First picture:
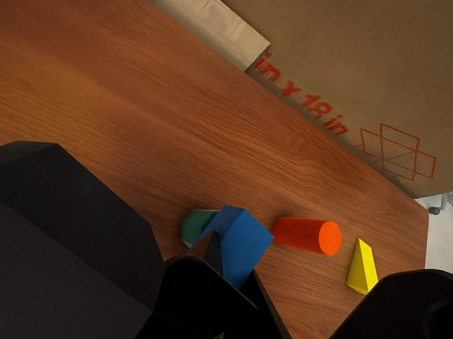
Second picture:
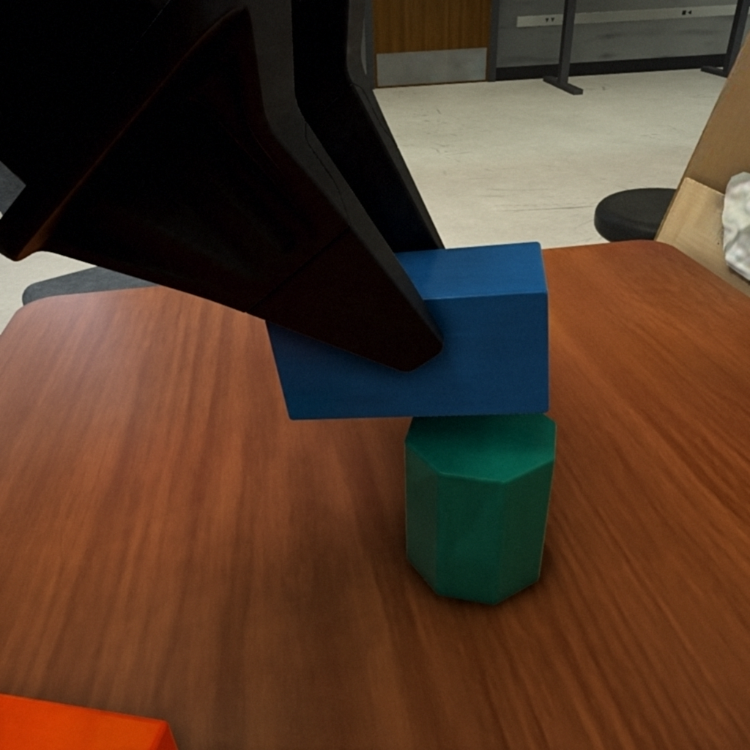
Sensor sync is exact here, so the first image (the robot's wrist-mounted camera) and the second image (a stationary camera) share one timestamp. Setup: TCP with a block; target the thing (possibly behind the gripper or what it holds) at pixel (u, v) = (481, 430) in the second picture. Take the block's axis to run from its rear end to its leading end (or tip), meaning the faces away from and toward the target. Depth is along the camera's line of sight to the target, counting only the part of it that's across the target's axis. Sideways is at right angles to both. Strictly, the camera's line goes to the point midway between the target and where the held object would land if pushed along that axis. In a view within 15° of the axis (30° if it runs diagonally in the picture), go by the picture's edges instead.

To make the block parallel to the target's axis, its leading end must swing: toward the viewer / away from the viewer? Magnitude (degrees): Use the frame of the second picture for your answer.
1.2 deg away

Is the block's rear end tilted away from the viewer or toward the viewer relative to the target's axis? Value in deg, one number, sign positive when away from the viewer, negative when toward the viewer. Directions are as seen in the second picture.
+1.2

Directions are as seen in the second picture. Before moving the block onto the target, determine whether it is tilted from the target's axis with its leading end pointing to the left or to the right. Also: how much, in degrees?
6.0 deg right

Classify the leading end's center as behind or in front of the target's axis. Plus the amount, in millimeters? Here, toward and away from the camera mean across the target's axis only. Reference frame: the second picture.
5.4 mm behind

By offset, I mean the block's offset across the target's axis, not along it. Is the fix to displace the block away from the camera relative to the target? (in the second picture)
No

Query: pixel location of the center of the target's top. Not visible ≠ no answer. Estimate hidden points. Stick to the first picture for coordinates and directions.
[222, 235]

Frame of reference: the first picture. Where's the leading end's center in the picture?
[211, 251]

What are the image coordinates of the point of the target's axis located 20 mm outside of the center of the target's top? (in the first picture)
[237, 239]

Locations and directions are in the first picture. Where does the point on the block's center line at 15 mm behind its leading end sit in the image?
[220, 258]

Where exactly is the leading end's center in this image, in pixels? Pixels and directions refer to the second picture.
[420, 385]

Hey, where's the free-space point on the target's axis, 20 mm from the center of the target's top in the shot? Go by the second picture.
[485, 359]

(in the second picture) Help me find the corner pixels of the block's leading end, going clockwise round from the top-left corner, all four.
[316, 361], [542, 351], [549, 414], [288, 421]

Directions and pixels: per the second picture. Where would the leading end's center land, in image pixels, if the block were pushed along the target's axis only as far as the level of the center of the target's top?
[420, 415]

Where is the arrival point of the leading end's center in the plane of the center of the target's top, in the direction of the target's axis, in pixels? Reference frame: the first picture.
[206, 249]

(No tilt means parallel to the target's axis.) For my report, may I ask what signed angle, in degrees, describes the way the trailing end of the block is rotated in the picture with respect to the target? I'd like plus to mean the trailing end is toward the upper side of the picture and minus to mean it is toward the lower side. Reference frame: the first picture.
-5.4°

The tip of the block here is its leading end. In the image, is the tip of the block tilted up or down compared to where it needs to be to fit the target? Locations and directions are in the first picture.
up
